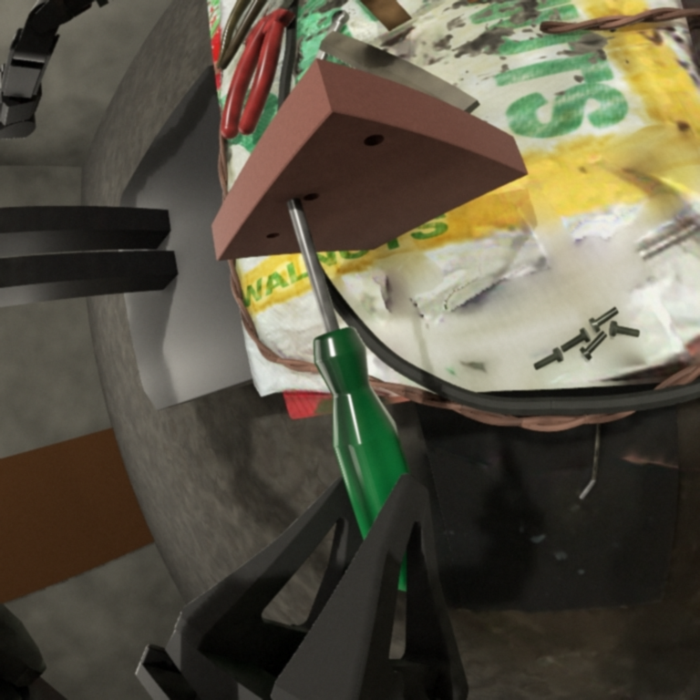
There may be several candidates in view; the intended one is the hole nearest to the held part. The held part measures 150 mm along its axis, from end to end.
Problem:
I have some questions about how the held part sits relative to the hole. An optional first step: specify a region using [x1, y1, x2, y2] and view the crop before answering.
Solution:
[250, 160, 360, 270]
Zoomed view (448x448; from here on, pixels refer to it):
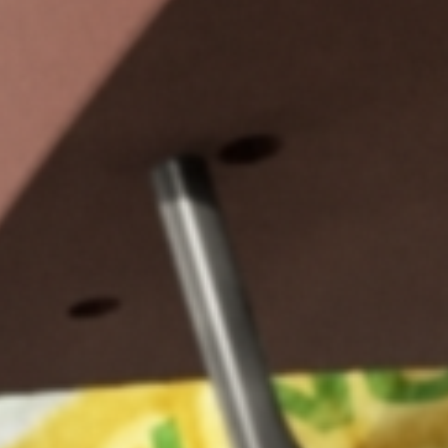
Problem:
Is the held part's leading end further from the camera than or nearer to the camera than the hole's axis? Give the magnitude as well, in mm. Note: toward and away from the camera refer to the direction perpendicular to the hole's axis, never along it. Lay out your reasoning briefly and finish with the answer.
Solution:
Leading end at [177, 164], hole at [250, 150]
Gap along the axis ≈ 0.5 mm
Pushed straight in, it lands at [176, 159]
Its miss has a component of 7.2 px nearer to the camera
Scale that way ≈ 4.61 px/mm
Offset = 7.2 / 4.61 = 1.6 mm
So: Nearer, 1.6 mm
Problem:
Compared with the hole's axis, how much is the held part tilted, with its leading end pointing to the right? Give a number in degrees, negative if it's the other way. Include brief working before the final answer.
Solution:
Leading end at [177, 164]
20 mm back along its center line: [239, 371]
If it were straight, that would be at [221, 376]
The difference has a component of 18.3 px to the right
At about 11.96 px/mm, that's 18.3 / 11.96 = 1.5 mm
Its rear end leans asin(1.5 / 20) = 4° that way, so its leading end points to the left
So: -4
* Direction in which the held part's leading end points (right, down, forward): [-0.29, -0.96, -0.02]
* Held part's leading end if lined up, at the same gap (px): [251, 154]
